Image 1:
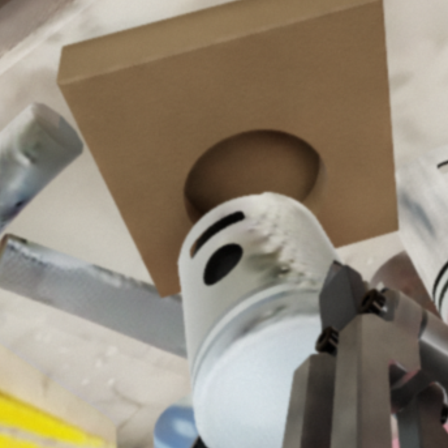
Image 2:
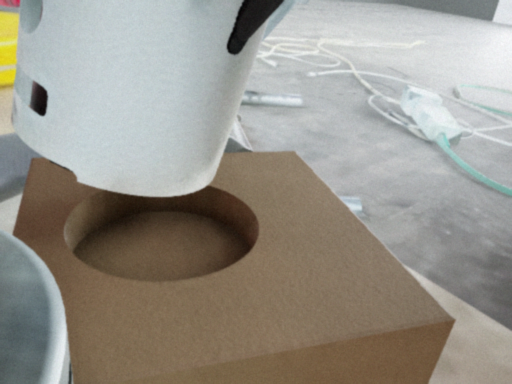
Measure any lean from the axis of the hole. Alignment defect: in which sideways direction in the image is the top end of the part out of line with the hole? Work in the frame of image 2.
Right

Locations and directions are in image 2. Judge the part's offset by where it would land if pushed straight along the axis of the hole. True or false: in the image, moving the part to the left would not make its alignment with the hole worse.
False

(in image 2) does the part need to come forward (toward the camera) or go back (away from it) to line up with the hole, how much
forward, 7 mm

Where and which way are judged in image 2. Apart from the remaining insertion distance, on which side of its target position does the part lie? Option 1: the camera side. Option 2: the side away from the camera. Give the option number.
2
